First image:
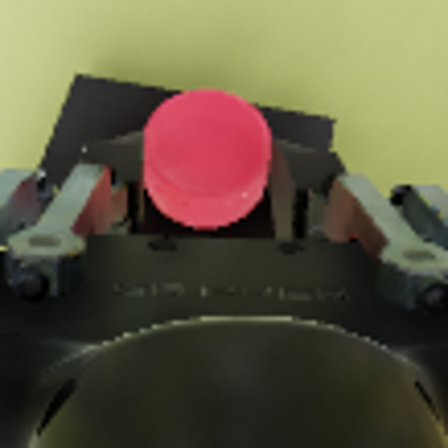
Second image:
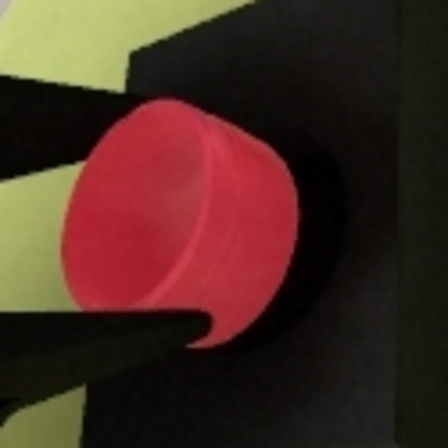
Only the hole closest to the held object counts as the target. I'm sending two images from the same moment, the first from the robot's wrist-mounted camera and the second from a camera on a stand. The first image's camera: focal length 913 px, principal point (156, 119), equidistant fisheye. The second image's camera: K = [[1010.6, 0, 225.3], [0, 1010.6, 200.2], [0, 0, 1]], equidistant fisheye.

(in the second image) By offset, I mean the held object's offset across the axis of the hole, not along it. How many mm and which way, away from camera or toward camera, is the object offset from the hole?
1.9 mm away from the camera.
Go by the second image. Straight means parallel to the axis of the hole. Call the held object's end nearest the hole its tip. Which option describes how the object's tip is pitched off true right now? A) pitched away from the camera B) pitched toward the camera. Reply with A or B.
B
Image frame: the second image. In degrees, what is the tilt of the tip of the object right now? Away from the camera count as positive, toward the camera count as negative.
-3°
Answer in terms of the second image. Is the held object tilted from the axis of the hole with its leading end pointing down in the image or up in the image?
Up
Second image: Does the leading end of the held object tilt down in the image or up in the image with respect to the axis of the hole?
Up
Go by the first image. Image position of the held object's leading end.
(205, 176)
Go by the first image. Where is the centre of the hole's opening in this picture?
(203, 170)
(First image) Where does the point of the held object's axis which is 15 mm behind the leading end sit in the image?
(206, 147)
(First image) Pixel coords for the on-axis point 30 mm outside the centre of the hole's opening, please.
(205, 98)
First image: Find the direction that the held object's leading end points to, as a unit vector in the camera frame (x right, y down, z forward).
[0.02, 0.55, 0.84]
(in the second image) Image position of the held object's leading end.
(223, 245)
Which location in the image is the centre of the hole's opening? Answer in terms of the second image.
(246, 237)
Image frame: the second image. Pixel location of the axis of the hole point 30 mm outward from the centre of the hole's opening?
(99, 157)
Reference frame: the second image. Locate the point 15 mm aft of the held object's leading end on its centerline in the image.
(147, 213)
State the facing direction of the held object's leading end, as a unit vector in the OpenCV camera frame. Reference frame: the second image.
[0.70, 0.32, 0.64]
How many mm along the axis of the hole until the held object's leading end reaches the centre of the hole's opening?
1.4 mm
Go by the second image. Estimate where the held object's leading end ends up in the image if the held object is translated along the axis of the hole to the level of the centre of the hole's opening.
(229, 248)
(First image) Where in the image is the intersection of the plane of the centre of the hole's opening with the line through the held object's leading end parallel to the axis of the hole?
(204, 180)
